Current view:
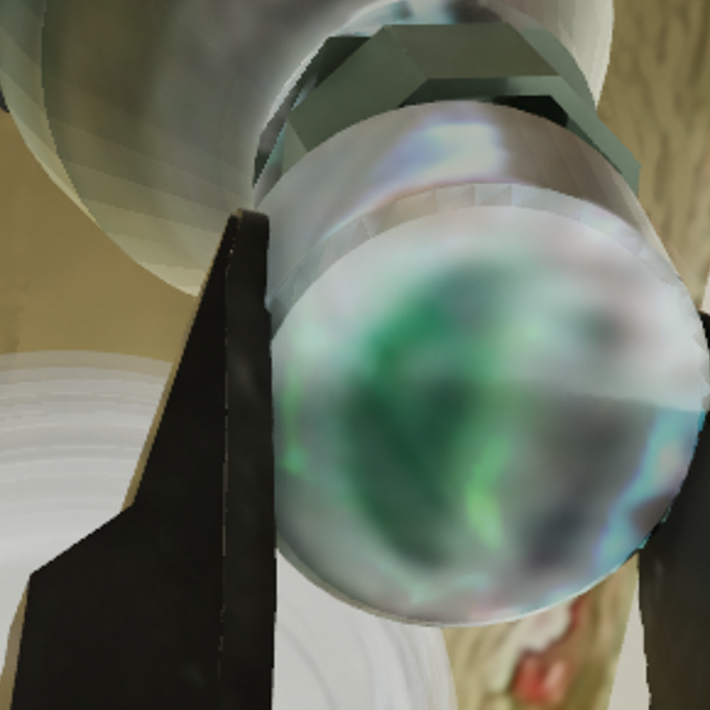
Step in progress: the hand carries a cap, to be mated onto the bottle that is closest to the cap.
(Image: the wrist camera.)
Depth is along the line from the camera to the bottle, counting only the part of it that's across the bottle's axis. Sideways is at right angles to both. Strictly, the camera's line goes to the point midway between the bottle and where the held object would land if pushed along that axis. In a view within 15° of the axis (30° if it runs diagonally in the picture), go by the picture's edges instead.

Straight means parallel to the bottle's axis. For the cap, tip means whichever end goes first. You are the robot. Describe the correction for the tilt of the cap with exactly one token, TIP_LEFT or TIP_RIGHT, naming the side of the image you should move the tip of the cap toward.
TIP_LEFT

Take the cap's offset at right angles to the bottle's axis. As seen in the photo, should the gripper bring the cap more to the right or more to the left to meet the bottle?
It should bring it more to the right.

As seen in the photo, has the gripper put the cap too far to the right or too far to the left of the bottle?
It has put it too far to the left.
